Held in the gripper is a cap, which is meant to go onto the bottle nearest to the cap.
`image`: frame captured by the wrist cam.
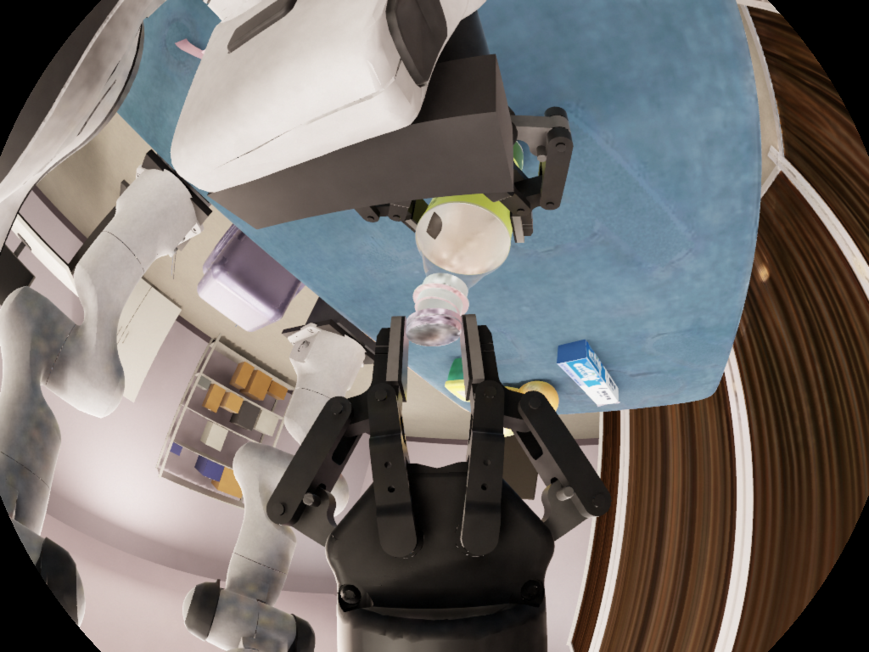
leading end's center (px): [434, 321]
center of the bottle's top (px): [437, 311]
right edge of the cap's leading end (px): [461, 322]
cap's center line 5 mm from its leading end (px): [434, 330]
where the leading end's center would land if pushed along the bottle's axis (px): [437, 307]
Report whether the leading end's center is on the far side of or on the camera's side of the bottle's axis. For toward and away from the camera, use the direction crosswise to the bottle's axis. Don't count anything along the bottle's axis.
camera's side
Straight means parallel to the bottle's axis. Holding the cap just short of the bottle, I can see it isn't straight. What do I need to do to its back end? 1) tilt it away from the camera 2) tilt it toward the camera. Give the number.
2
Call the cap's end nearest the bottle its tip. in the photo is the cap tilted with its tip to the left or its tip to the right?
left
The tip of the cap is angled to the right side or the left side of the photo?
It is angled to the left side.
